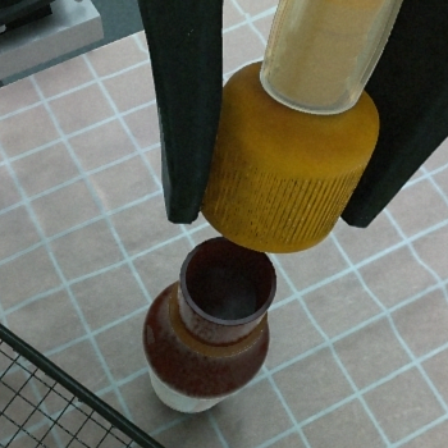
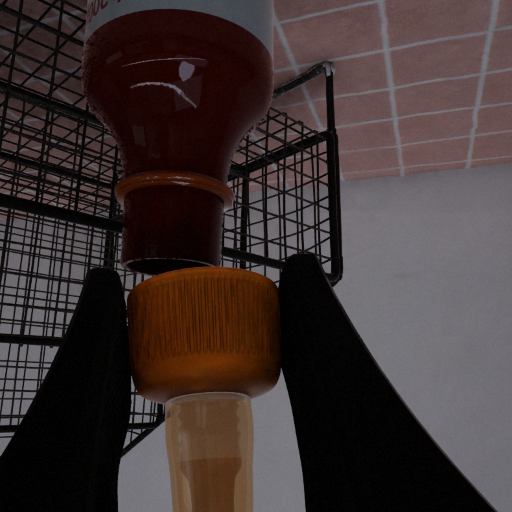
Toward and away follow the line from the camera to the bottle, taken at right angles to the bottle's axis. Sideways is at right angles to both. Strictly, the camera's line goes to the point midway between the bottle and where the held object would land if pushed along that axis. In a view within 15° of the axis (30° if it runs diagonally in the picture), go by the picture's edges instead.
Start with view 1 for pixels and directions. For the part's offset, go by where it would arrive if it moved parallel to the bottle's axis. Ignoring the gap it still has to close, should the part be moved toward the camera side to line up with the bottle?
Yes
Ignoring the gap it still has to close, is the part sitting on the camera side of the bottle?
No
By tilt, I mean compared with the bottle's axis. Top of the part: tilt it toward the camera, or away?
Toward
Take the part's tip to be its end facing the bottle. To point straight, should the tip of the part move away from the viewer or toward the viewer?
away
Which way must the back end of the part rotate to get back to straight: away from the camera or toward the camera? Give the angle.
Toward the camera, 13.8°
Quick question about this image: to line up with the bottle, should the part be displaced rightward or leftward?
It should be displaced leftward.
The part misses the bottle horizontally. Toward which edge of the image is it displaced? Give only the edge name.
right
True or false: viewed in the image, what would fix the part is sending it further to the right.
False
